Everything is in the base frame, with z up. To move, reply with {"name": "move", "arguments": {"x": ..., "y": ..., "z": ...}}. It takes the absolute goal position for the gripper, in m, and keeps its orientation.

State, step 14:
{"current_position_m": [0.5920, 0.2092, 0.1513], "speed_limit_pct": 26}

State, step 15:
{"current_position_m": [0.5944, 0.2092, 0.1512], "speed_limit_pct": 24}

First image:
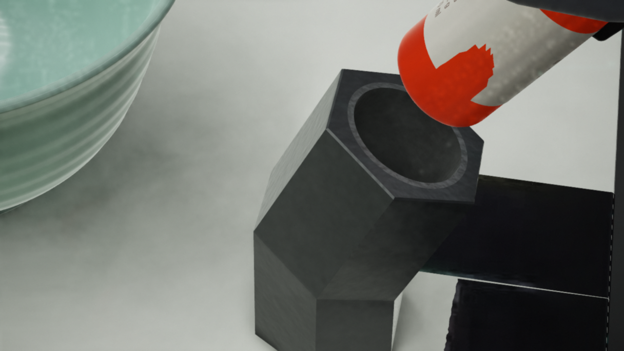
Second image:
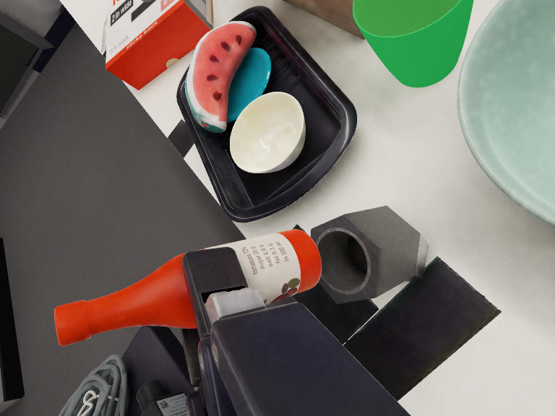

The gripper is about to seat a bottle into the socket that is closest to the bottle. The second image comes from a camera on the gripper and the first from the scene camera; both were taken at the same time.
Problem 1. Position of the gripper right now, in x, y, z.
[0.5944, 0.2092, 0.1512]

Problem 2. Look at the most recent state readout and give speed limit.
24%

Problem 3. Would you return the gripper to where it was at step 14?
{"name": "move", "arguments": {"x": 0.5920, "y": 0.2092, "z": 0.1513}}

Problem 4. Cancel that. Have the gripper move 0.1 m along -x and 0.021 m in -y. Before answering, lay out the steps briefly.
Now at [0.5944, 0.2092, 0.1512]
Move by [-0.1000, -0.0210, 0.0000]
x: 0.5944 - 0.1000 = 0.4944
y: 0.2092 - 0.0210 = 0.1882
z: 0.1512 + 0.0000 = 0.1512
=> {"name": "move", "arguments": {"x": 0.4944, "y": 0.1882, "z": 0.1512}}
